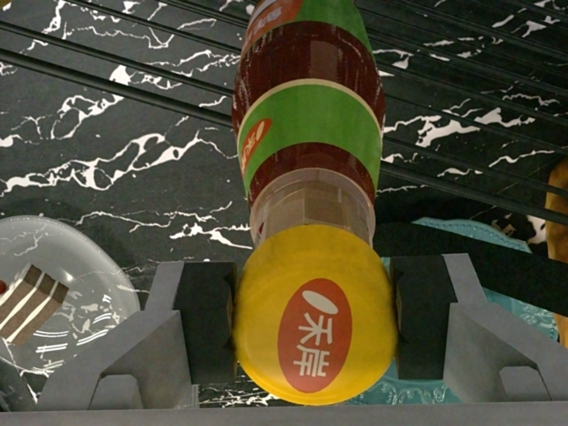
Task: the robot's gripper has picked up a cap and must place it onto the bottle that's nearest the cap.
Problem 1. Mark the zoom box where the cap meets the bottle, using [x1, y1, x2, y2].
[160, 140, 440, 420]
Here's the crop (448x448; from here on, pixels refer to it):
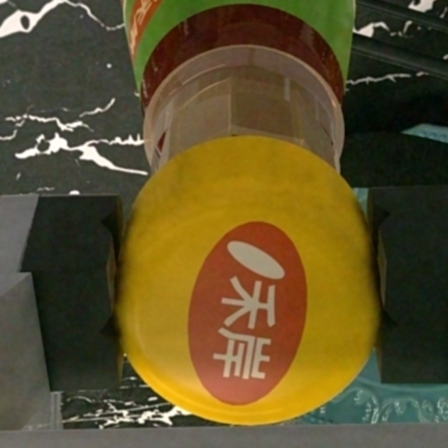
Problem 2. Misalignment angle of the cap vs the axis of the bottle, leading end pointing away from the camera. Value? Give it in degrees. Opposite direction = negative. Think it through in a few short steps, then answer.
If it were straight, the cap would be seen about 37° from end-on
It's seen about 25° from end-on
Its tail end leans 37 - 25 = 12° towards the camera, so its leading end points away from the camera
Final answer: 12
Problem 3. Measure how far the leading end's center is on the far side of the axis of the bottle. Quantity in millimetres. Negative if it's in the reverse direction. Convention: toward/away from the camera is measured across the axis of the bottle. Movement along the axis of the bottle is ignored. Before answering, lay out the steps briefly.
Leading end at [246, 250], bottle at [246, 204]
Gap along the axis ≈ 13.0 mm
Pushed straight on, it lands at [244, 193]
Its miss has a component of 11.9 px towards the camera
Scale that way ≈ 6.05 px/mm
Offset = 11.9 / 6.05 = 2.0 mm
Final answer: -2.0
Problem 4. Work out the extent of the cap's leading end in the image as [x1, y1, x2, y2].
[124, 135, 369, 358]
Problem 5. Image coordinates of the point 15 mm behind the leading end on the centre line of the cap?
[247, 307]
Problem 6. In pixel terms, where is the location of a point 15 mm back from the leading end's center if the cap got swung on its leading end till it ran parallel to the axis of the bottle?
[249, 330]
